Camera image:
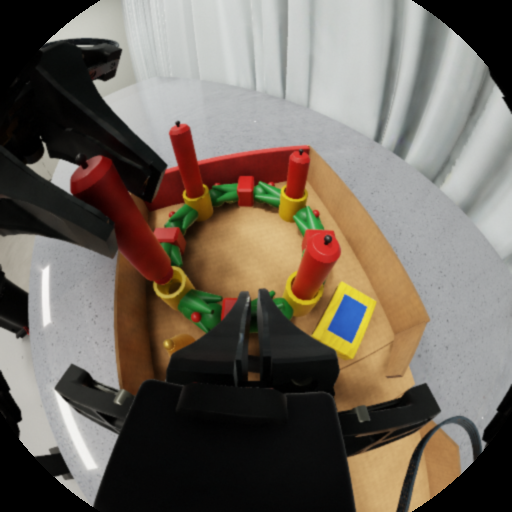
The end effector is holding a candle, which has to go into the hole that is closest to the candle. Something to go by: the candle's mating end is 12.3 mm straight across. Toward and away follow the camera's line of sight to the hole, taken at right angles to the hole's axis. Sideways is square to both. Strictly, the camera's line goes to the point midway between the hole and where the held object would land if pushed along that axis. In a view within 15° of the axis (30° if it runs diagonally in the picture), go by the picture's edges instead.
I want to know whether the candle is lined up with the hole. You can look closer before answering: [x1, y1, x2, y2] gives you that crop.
[100, 210, 230, 340]
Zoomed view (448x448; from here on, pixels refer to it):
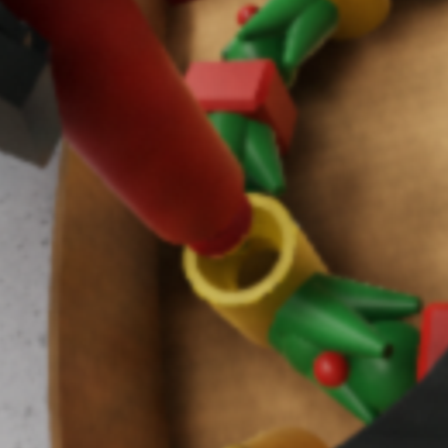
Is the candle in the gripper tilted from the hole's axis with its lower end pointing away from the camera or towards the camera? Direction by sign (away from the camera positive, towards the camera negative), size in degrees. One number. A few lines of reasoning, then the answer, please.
If it were straight, the candle would be seen about 36° from end-on
It's seen about 36° from end-on
Its top leans 36 - 36 = 0°
=> 0
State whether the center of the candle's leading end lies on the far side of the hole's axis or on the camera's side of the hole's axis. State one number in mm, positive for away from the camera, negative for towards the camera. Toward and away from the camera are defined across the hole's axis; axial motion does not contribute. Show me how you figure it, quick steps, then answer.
Lower end at [220, 224], hole at [238, 247]
Gap along the axis ≈ 24.7 mm
Pushed straight in, it lands at [272, 285]
Its miss has a component of 51.7 px towards the camera
Scale that way ≈ 4.52 px/mm
Offset = 51.7 / 4.52 = 11.4 mm
=> -11.4
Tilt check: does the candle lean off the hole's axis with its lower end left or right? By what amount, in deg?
1° right
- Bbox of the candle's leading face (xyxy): [186, 190, 256, 261]
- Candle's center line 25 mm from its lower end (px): [147, 137]
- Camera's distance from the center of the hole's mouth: 14.0 cm
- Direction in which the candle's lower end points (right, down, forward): [0.01, 0.51, 0.86]
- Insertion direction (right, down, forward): [0.01, 0.53, 0.85]
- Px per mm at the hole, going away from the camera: 4.3
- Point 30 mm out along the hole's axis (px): [171, 164]
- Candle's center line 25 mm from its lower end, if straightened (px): [149, 134]
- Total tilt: 1°
